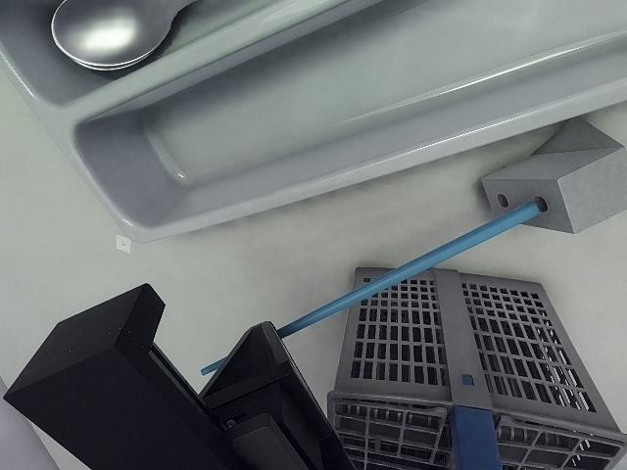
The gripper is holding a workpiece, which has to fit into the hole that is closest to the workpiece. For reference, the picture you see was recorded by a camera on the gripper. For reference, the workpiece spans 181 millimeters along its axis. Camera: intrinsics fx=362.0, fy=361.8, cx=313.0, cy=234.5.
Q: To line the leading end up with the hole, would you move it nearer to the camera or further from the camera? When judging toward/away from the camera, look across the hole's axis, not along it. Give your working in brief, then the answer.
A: Leading end at [534, 207], hole at [540, 204]
Gap along the axis ≈ 4.6 mm
Pushed straight in, it lands at [542, 203]
Its miss has a component of 2.4 px nearer to the camera
Scale that way ≈ 1.26 px/mm
Offset = 2.4 / 1.26 = 1.9 mm
Final answer: further

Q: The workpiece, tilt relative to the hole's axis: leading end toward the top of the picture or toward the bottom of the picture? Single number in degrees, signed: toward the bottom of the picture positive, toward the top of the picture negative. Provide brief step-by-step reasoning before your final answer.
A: Leading end at [534, 207]
50 mm back along its center line: [444, 252]
If it were straight, that would be at [444, 251]
The difference has a component of 1.0 px toward the bottom of the picture
At about 2.08 px/mm, that's 1.0 / 2.08 = 0.5 mm
Its rear end leans asin(0.5 / 50) = 1° that way, so its leading end points toward the top of the picture
Final answer: -1
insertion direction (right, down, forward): [0.90, -0.43, 0.03]
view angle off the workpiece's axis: 59 deg
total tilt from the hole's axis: 1 deg
